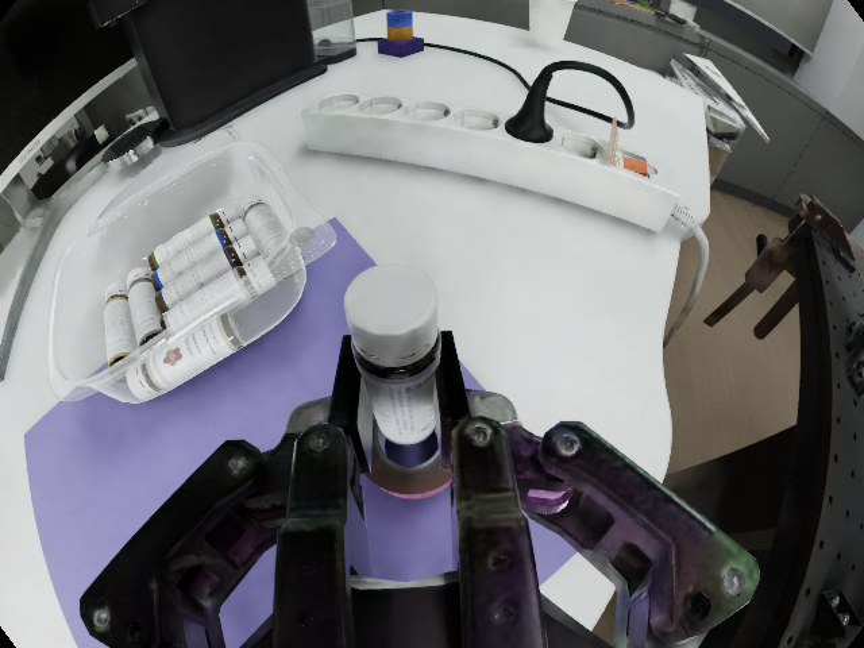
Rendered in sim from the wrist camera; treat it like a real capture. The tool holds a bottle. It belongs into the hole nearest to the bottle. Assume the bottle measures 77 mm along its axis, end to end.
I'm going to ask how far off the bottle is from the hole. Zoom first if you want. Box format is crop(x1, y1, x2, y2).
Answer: crop(290, 260, 520, 490)
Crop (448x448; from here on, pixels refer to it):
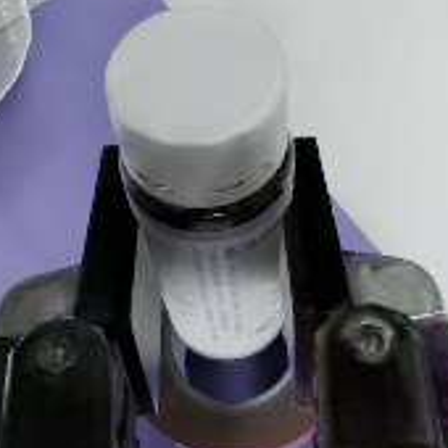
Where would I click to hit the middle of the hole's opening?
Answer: (234, 340)
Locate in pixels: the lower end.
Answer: (228, 310)
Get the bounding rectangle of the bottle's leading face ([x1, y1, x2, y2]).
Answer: [172, 259, 284, 364]
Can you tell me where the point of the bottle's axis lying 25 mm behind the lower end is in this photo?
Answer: (221, 260)
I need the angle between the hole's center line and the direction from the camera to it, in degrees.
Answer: 14
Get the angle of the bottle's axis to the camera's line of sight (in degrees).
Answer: 21
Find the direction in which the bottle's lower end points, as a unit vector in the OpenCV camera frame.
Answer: [-0.01, 0.58, 0.81]
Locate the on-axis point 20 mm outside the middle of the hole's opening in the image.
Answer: (229, 316)
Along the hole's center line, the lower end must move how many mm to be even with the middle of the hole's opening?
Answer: Hard to tell from nearly end-on: about 3 to 19 mm. A side view would settle it.
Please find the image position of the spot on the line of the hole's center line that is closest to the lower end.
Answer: (231, 330)
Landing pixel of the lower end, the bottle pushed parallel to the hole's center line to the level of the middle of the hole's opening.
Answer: (230, 321)
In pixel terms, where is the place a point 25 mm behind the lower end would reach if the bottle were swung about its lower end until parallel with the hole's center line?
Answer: (220, 271)
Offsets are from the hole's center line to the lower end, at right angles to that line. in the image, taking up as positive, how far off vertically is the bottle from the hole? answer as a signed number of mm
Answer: +4 mm
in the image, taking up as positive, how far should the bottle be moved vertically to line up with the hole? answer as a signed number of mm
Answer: -4 mm
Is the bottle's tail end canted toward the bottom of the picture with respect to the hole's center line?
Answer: no
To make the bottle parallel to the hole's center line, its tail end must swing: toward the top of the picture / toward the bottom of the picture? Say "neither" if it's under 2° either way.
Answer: down
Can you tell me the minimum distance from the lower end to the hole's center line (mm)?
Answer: 4
